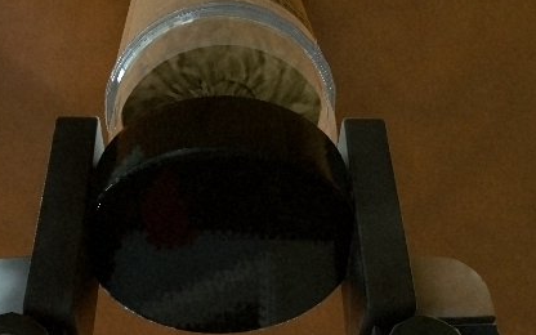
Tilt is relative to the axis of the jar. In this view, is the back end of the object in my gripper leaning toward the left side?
Yes
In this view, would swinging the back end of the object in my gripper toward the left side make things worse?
Yes
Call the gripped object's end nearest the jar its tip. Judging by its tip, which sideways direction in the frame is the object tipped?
Right
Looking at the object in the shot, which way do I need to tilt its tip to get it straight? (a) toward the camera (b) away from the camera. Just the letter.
b
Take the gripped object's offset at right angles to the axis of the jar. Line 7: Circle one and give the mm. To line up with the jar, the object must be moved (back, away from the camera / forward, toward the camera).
Forward, toward the camera, 7 mm
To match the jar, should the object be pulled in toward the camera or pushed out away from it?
Pulled in
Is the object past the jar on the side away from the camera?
Yes
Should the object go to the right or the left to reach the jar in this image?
The right
